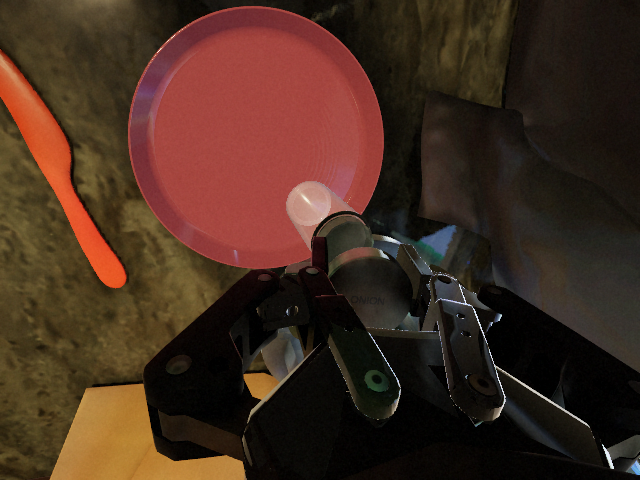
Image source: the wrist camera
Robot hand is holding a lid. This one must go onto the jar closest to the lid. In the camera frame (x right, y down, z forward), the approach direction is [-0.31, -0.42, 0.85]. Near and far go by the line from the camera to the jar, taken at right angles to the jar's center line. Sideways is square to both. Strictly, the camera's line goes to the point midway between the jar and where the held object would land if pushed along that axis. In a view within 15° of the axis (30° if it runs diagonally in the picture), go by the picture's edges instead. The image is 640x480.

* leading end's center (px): [362, 287]
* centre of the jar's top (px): [347, 247]
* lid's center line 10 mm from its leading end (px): [366, 297]
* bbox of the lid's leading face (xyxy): [320, 247, 405, 324]
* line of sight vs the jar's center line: 36°
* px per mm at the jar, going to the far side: 1.3
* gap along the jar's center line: 46 mm
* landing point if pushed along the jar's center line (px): [331, 247]
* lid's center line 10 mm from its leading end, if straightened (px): [371, 298]
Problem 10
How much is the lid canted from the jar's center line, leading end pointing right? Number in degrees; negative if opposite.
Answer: 8
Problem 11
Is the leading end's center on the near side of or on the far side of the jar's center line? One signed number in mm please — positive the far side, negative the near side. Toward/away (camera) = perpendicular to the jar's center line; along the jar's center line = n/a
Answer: -8
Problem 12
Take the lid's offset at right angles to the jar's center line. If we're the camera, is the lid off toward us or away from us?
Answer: toward us
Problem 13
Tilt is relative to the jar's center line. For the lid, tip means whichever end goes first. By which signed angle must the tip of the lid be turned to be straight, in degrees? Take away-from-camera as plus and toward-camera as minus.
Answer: -16°
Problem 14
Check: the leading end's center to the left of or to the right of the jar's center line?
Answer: left
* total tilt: 18°
